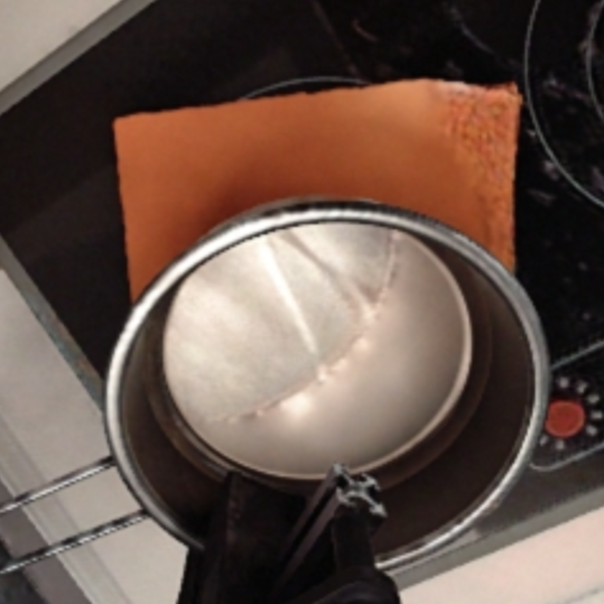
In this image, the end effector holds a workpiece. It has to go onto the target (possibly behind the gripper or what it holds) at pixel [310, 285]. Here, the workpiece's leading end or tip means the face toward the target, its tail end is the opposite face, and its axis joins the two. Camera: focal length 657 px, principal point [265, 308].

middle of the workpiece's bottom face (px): [315, 356]
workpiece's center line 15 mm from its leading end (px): [321, 386]
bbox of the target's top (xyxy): [105, 72, 517, 459]
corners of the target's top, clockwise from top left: [105, 101], [517, 72], [504, 459], [145, 456]
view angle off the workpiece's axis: 30°
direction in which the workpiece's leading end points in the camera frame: [-0.03, -0.42, 0.90]
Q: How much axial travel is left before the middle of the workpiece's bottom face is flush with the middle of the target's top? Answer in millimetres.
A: Hard to tell from nearly end-on: probably 11 to 31 mm. A side view would help.
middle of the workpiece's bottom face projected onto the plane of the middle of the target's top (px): [318, 337]
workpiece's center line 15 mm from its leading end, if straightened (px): [311, 376]
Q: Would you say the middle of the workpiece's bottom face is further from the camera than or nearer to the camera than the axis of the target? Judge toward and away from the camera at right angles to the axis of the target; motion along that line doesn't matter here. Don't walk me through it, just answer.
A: further
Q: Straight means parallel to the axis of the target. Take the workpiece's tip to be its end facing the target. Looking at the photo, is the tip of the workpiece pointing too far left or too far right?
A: It's pointing too far left.
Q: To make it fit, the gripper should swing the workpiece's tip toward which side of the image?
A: Right
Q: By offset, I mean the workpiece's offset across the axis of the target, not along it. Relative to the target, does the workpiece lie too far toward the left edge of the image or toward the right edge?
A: It lies too far toward the right edge.
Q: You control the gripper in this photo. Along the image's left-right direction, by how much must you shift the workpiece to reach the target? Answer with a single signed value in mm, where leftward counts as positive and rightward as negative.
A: +6 mm
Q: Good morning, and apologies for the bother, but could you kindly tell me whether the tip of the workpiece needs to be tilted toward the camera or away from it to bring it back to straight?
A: Away
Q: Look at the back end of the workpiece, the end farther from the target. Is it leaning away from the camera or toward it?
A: Away
